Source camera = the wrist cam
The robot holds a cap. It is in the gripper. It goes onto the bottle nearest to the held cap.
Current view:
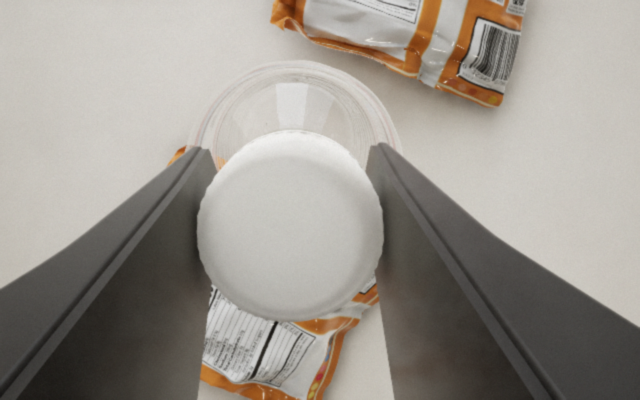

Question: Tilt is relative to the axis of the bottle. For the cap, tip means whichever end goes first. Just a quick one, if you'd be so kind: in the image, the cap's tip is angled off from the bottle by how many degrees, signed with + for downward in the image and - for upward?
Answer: -2°

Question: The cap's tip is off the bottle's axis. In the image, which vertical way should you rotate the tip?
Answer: Down

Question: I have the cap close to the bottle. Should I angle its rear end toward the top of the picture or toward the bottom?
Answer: Top

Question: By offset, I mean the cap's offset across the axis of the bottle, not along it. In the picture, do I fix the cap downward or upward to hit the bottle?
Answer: Fix it downward in the picture.

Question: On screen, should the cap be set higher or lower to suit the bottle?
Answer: lower
